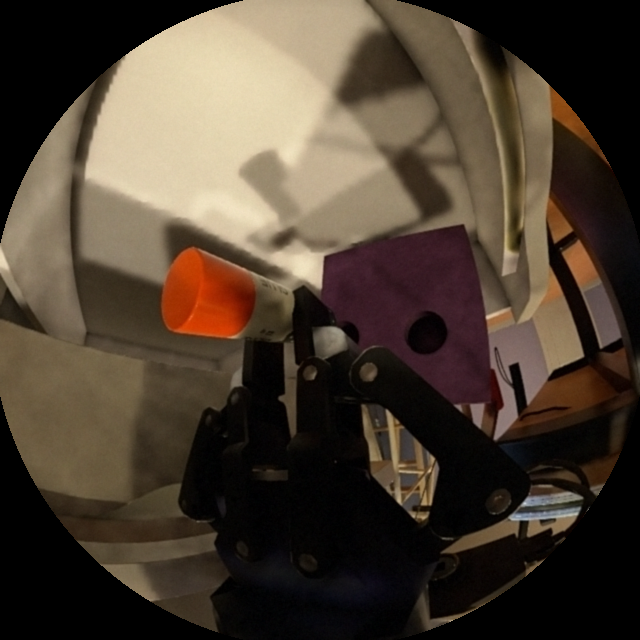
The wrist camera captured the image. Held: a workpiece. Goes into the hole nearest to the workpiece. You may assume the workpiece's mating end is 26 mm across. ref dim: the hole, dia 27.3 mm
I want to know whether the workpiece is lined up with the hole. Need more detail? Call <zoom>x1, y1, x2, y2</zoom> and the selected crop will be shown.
<zoom>200, 210, 420, 430</zoom>
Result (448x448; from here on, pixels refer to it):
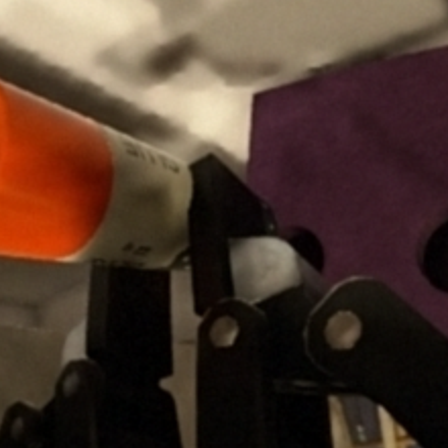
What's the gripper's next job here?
Tilt the workpiece's back end 5° up in the image and 10° farther from the camera, pivoting on its leading end. Shift the workpiece 2.4 mm down in the image and 5.0 mm closer to the camera. Then slide it straight in.
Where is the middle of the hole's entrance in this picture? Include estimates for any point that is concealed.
(287, 262)
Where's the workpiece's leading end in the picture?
(240, 233)
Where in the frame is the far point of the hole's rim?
(258, 249)
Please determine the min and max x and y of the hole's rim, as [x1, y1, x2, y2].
[254, 224, 323, 301]
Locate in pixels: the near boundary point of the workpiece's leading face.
(276, 248)
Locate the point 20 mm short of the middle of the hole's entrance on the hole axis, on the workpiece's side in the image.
(257, 249)
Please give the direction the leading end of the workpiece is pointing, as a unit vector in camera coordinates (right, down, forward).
[0.44, 0.13, 0.89]
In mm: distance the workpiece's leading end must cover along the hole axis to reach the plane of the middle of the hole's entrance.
24.9 mm
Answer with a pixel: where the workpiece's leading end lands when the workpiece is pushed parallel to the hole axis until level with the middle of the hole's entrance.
(279, 251)
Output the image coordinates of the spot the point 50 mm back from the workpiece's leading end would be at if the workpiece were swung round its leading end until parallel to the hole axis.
(119, 177)
